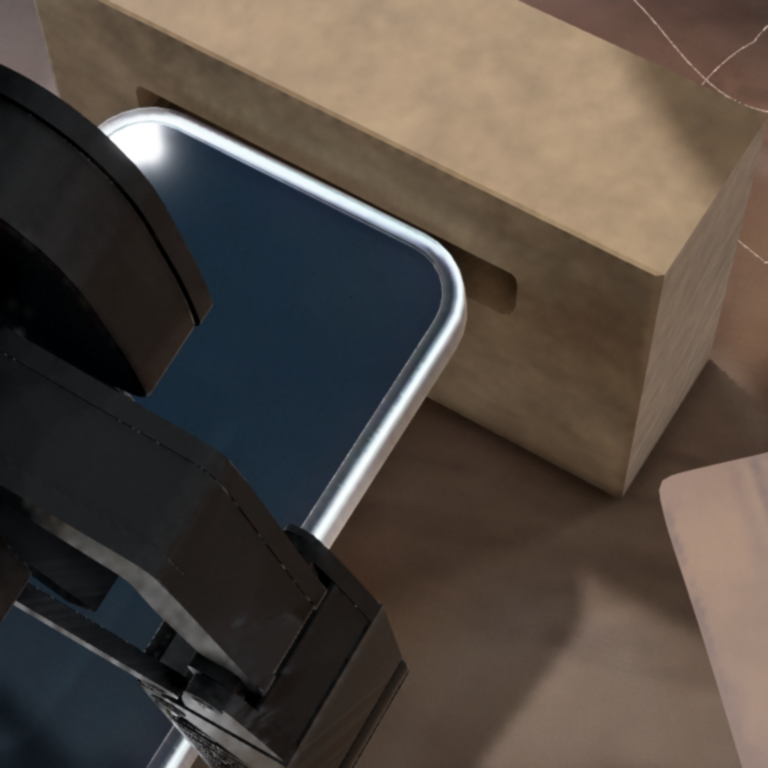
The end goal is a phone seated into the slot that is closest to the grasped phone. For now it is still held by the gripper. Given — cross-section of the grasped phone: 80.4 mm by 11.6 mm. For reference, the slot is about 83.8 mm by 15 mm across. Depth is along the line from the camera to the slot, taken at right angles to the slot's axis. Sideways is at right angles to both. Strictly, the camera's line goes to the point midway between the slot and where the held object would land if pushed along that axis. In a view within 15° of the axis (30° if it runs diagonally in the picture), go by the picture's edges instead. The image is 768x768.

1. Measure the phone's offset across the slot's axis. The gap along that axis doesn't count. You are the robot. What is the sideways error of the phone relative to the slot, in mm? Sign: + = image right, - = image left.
-4 mm
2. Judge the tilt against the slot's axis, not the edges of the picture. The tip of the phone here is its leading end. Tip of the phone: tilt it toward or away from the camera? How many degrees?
Away, 7°
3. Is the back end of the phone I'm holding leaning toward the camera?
No.
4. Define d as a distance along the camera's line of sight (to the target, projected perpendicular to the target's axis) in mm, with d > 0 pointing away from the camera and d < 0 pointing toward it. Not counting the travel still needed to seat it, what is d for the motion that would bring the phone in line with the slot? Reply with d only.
5
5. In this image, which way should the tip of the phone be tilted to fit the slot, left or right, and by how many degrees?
Right, 3 degrees
